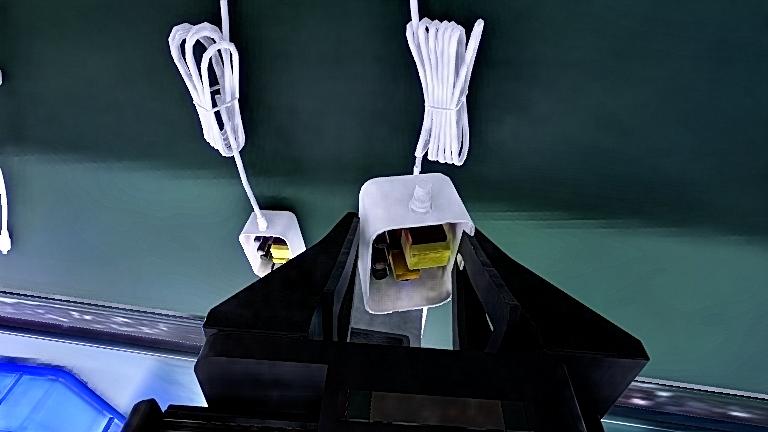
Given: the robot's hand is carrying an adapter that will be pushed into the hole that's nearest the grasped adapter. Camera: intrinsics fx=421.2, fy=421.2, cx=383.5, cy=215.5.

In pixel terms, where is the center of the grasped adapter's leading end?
(401, 284)

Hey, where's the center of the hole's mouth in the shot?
(368, 357)

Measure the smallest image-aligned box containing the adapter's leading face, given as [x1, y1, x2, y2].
[361, 257, 444, 315]

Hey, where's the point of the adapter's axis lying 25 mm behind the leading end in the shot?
(408, 244)

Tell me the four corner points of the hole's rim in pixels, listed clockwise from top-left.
(337, 329), (405, 338), (401, 388), (327, 377)

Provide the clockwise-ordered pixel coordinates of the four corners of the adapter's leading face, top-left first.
(361, 265), (427, 257), (444, 305), (372, 315)

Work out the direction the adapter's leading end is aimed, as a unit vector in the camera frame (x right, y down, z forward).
[-0.07, 0.70, 0.71]

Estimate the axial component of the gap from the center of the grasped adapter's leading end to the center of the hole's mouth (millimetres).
63.4 mm

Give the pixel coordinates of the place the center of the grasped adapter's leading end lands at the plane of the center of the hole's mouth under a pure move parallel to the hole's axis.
(388, 360)

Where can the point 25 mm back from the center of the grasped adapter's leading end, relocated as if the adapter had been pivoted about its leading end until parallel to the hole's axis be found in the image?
(408, 242)

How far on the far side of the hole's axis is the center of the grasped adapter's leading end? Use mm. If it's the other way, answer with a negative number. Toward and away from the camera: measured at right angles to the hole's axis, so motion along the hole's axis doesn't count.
-0.2

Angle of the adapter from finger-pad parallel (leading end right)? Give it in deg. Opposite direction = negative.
0

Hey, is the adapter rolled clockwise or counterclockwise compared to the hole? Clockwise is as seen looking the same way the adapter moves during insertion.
Counterclockwise

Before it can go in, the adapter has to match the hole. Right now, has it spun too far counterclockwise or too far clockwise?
counterclockwise

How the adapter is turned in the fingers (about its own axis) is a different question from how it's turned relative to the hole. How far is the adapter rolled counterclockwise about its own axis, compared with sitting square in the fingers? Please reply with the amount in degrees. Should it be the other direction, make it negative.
14

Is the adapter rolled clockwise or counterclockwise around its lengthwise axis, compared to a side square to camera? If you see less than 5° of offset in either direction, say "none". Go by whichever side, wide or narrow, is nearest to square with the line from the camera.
Counterclockwise

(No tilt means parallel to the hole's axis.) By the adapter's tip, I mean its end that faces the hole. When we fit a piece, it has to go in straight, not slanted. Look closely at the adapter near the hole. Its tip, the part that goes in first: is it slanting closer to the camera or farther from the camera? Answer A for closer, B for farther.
B

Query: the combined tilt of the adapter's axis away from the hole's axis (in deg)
2°
